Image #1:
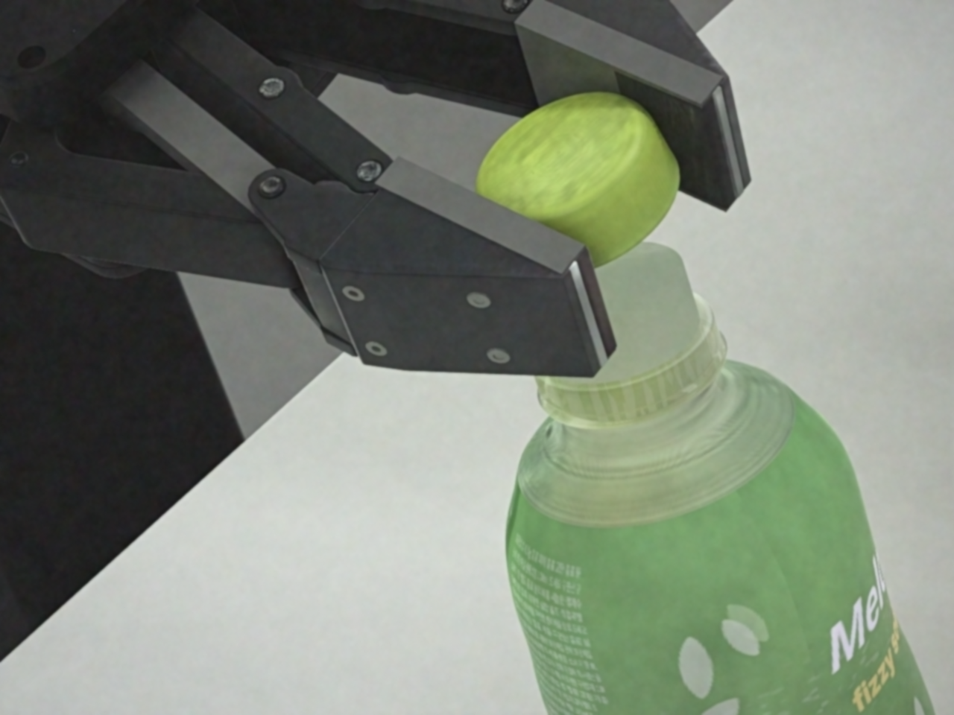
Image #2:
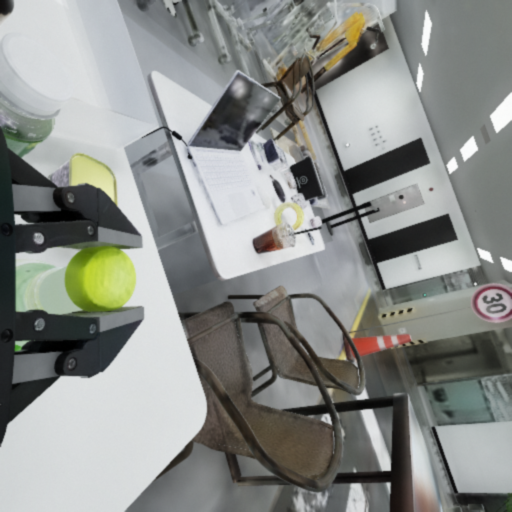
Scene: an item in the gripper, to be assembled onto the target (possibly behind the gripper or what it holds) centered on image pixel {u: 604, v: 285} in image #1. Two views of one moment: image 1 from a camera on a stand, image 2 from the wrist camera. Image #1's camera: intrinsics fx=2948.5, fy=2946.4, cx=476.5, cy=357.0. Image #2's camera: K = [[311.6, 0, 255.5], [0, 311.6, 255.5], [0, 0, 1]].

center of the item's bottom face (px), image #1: x=588, y=206
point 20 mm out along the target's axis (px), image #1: x=569, y=177
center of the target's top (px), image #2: x=78, y=290
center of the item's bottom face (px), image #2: x=95, y=279
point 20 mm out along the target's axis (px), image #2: x=104, y=278
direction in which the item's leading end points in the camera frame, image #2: [-0.90, 0.08, 0.42]
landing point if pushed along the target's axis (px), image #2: x=78, y=286
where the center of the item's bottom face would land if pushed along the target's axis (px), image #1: x=612, y=280
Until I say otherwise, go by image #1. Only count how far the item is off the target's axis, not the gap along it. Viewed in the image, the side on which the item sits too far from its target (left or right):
Right
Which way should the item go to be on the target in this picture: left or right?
left
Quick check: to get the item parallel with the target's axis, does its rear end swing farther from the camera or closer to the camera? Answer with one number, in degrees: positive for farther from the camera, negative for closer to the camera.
+9
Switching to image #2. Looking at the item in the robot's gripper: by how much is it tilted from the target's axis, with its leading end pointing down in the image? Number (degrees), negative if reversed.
-13
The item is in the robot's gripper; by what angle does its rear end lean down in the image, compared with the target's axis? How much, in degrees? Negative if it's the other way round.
+13
